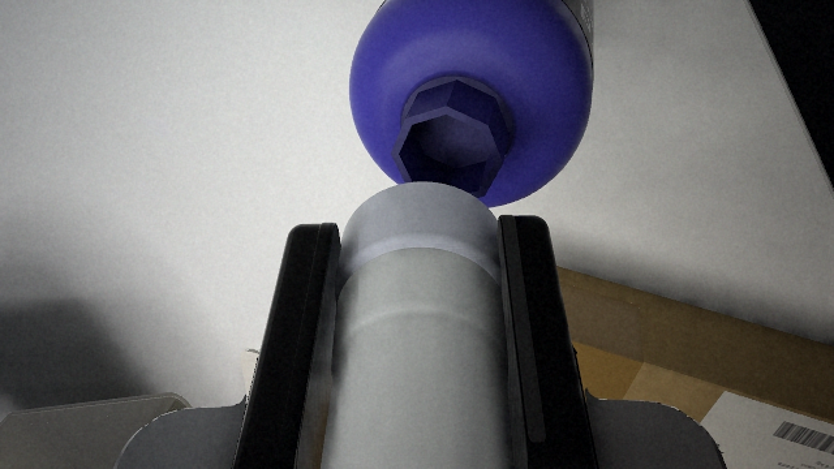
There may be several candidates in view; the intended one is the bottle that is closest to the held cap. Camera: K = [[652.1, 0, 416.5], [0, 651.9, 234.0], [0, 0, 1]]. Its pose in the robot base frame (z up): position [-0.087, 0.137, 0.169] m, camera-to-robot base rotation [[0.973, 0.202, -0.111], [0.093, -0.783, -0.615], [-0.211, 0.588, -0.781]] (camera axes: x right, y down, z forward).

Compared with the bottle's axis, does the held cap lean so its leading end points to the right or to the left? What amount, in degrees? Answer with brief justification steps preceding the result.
Leading end at [423, 251]
30 mm back along its center line: [419, 401]
If it were straight, that would be at [371, 407]
The difference has a component of 43.3 px to the right
At about 8.64 px/mm, that's 43.3 / 8.64 = 5.0 mm
Its rear end leans asin(5.0 / 30) = 10° that way, so its leading end points to the left
So: 10 degrees left
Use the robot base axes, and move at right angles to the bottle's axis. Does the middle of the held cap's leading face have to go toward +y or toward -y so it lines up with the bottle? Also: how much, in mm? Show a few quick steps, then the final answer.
Move to the right ≈ -1.4 mm, along [0.99, -0.16, 0.00]
Move further from the camera ≈ -3.8 mm, along [-0.16, -0.99, 0.00]
y: -1.4 × -0.16 + -3.8 × -0.99 = 4.0 mm
So: 4.0 mm +y
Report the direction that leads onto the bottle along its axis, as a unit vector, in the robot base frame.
[0.00, 0.00, -1.00]
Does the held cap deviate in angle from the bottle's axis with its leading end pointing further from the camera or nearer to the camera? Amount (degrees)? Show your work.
Leading end at [423, 251]
30 mm back along its center line: [419, 401]
If it were straight, that would be at [371, 407]
The difference has a component of 16.9 px nearer to the camera
At about 5.36 px/mm, that's 16.9 / 5.36 = 3.2 mm
Its rear end leans asin(3.2 / 30) = 6° that way, so its leading end points further from the camera
So: 6 degrees further
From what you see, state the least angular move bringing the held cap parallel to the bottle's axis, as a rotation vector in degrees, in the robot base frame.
[4, -10, 0]
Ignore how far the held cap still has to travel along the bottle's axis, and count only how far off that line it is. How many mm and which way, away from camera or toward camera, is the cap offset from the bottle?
3.8 mm away from the camera.
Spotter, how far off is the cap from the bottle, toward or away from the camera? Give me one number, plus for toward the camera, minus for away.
-3.8 mm
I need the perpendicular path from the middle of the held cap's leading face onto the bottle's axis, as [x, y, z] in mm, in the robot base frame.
[-0.8, 3.9, 0.0]
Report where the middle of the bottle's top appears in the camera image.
[446, 159]
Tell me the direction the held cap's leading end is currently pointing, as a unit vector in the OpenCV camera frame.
[0.02, -0.55, 0.83]
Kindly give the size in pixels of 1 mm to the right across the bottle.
5.7
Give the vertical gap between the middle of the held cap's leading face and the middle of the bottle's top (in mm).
21.3
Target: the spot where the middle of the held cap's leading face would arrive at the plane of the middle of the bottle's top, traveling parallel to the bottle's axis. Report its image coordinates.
[447, 178]
